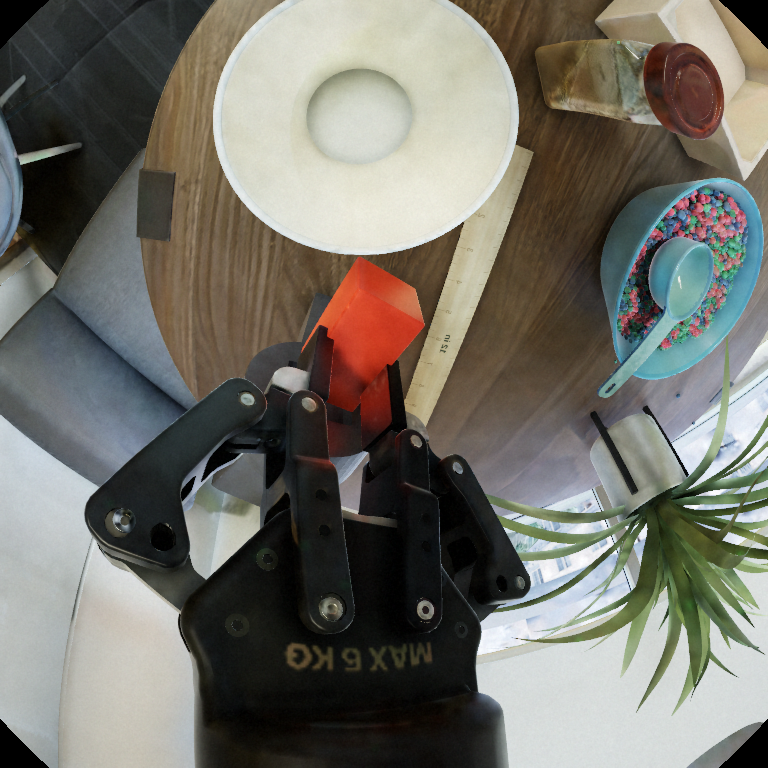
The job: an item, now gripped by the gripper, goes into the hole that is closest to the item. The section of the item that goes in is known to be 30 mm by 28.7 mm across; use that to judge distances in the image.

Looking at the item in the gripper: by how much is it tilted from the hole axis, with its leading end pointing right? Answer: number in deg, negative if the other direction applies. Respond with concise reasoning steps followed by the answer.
Leading end at (325, 380)
50 mm back along its center line: (385, 302)
If it were straight, that would be at (371, 294)
The difference has a component of 16.4 px right
At about 2.51 px/mm, that's 16.4 / 2.51 = 6.5 mm
Its rear end leans asin(6.5 / 50) = 7° that way, so its leading end points left
Final answer: -7

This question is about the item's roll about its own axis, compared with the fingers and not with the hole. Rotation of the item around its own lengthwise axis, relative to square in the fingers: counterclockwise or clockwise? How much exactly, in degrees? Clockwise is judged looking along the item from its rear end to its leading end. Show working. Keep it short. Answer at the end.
Across its leading end, its midline runs from (297, 367) to (352, 391)
Square in the fingers, that would run from (297, 368) to (352, 390)
So it's rolled about 1° clockwise
Final answer: 1 degree clockwise

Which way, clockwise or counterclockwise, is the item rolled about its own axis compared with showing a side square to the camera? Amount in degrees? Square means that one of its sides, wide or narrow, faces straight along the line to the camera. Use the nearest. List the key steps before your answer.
Across its leading end, its midline runs from (297, 367) to (352, 391)
Square to the camera, that would run from (301, 361) to (350, 398)
So it's rolled about 21° counterclockwise
Final answer: 21 degrees counterclockwise

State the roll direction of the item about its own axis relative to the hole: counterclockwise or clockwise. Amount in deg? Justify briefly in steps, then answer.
Across its leading end, its midline runs from (297, 367) to (352, 391)
Matched to the hole, that would run from (297, 368) to (352, 390)
So it's rolled about 2° clockwise
Final answer: 2 degrees clockwise
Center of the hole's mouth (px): (318, 391)
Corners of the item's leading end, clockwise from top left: (301, 348), (352, 371), (352, 413), (293, 390)
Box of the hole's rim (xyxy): [281, 359, 352, 426]
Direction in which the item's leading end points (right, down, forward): [-0.56, 0.61, 0.56]
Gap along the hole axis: 8.7 mm
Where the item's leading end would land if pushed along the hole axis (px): (319, 391)
